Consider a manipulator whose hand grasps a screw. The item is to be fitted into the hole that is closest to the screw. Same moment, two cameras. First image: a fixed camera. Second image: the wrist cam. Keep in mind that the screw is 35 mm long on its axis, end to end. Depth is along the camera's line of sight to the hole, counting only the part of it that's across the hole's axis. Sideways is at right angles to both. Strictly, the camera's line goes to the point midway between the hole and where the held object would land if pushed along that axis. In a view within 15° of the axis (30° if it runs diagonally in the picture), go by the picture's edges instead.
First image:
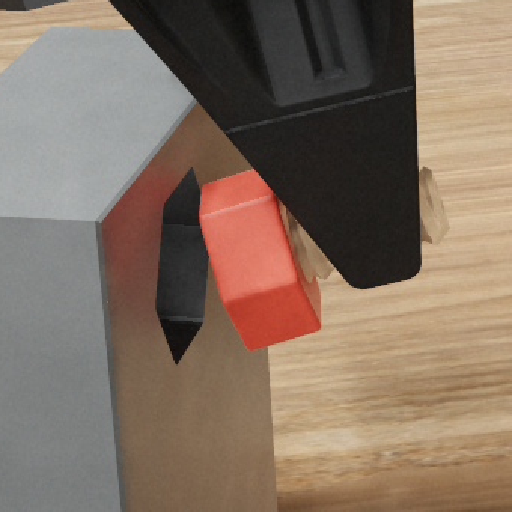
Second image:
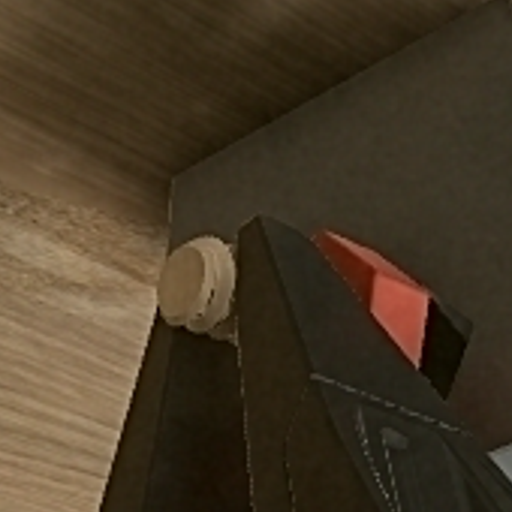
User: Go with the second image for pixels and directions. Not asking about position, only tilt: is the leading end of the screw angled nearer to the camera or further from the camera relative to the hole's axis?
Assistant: further
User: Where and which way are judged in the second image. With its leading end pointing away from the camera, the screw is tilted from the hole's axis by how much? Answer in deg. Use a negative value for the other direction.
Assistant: 8
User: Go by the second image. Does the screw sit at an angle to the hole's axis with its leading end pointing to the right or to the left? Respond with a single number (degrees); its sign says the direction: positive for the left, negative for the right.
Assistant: -19
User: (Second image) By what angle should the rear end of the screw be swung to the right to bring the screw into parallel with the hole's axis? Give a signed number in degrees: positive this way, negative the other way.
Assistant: 19
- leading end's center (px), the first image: (223, 268)
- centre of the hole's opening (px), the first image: (184, 265)
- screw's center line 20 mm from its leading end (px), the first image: (346, 230)
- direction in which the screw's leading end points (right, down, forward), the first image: [-0.95, 0.30, 0.11]
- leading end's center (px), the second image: (362, 340)
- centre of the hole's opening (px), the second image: (383, 363)
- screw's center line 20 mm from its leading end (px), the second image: (266, 307)
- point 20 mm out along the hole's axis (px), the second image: (314, 287)
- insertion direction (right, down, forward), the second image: [0.55, 0.58, 0.60]
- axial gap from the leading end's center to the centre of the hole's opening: 6 mm
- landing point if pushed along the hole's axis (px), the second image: (383, 363)
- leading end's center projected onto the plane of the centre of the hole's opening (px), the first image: (184, 266)
